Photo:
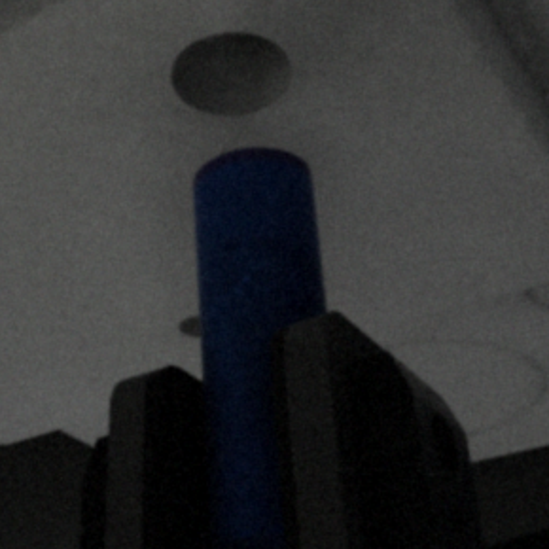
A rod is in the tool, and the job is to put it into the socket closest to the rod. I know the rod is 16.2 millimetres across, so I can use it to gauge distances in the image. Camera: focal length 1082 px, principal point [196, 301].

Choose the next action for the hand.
Shift the rod 2.3 mm left and 2.7 mm closer to the camera. Then push it straight in.
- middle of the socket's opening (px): [232, 77]
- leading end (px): [252, 178]
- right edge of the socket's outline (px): [293, 74]
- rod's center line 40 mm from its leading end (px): [273, 455]
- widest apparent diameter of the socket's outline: 120 px
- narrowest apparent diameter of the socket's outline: 82 px
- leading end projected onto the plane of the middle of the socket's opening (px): [248, 89]
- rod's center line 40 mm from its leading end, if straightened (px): [262, 454]
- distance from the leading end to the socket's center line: 3.5 mm
